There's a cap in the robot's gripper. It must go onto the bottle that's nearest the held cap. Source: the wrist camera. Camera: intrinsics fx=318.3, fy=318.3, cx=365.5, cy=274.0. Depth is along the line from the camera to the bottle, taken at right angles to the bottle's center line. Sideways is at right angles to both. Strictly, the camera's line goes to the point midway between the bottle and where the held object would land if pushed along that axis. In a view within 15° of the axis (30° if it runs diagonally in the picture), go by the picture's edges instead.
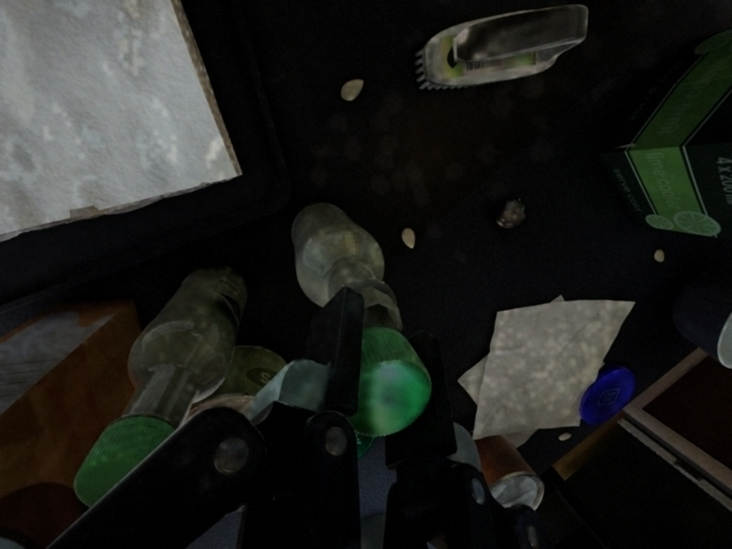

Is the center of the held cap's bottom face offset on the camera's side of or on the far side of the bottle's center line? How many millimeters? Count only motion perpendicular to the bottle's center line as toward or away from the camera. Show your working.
Leading end at [372, 364], bottle at [374, 328]
Gap along the axis ≈ 13.6 mm
Pushed straight on, it lands at [361, 341]
Its miss has a component of 6.2 px away from the camera
Scale that way ≈ 2.46 px/mm
Offset = 6.2 / 2.46 = 2.5 mm
So: far side, 2.5 mm
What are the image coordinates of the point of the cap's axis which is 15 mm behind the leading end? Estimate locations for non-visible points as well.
[386, 399]
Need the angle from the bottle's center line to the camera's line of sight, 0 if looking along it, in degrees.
33°
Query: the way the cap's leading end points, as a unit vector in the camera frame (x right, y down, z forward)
[-0.24, -0.35, 0.91]
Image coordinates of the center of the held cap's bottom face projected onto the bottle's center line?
[385, 349]
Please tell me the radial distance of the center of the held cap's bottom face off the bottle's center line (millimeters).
6.3 mm
